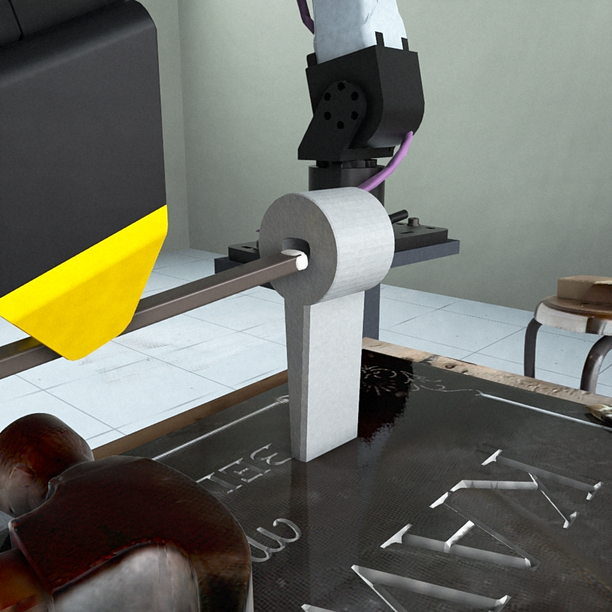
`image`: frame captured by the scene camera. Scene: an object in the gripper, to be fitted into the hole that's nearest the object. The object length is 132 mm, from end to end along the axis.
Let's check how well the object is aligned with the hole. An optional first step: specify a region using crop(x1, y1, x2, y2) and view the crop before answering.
crop(170, 150, 390, 370)
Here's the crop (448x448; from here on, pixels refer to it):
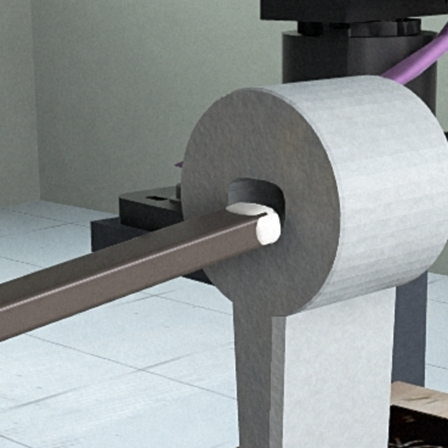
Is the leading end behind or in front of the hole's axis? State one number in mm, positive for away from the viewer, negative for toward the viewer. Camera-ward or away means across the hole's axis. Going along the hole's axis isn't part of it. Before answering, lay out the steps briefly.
Leading end at (263, 219), hole at (256, 204)
Gap along the axis ≈ 2.9 mm
Pushed straight in, it lands at (278, 216)
Its miss has a component of 19.6 px toward the viewer
Scale that way ≈ 4.99 px/mm
Offset = 19.6 / 4.99 = 3.9 mm
So: -3.9
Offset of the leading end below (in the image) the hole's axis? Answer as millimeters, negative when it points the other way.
2.2
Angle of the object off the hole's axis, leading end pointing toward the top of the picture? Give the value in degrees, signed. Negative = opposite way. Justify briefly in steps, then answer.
Leading end at (263, 219)
30 mm back along its center line: (76, 285)
If it were straight, that would be at (89, 254)
The difference has a component of 28.2 px toward the bottom of the picture
At about 8.14 px/mm, that's 28.2 / 8.14 = 3.5 mm
Its back end leans asin(3.5 / 30) = 7° that way, so its leading end points toward the top of the picture
So: 7
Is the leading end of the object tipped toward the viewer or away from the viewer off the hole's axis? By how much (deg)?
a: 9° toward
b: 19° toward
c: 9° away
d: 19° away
a
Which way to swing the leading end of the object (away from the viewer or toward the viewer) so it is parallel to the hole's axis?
away
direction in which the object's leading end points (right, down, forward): [0.77, -0.31, 0.55]
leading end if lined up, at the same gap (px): (241, 207)
